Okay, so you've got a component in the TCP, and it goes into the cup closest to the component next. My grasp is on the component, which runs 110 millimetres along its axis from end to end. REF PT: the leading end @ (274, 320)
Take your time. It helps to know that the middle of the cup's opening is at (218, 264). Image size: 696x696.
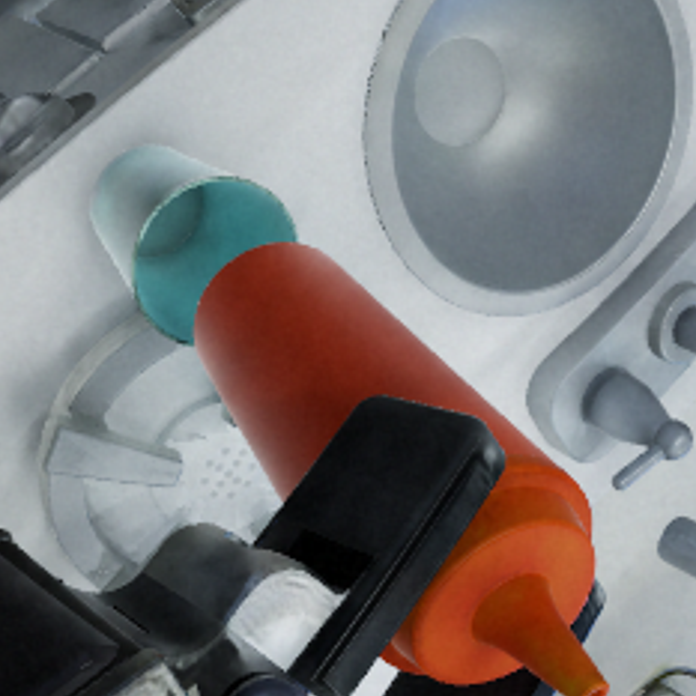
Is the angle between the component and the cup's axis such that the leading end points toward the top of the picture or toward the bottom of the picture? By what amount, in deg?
Up, 3°

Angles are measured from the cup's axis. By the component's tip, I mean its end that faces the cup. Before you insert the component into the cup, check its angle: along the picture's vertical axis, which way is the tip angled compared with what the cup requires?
Up

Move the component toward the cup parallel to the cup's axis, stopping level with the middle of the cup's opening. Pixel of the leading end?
(181, 237)

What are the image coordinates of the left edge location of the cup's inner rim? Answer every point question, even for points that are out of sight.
(135, 277)

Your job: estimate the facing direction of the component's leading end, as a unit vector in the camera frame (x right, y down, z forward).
[-0.37, -0.31, 0.88]

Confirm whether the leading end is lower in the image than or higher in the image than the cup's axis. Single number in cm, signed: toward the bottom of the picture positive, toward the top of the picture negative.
-0.88

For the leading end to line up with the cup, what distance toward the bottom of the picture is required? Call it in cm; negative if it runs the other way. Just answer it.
0.88

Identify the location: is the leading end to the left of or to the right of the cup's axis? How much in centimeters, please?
Left, 0.96 cm

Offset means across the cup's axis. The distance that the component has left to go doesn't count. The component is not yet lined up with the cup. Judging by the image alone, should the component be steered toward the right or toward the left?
Toward the right

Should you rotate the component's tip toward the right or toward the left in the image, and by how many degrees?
Toward the left, 4°

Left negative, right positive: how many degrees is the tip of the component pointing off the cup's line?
4°

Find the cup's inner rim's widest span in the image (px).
171 px

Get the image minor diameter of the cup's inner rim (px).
152 px

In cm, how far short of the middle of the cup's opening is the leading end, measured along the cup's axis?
6.06 cm

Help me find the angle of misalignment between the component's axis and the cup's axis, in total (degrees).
5°
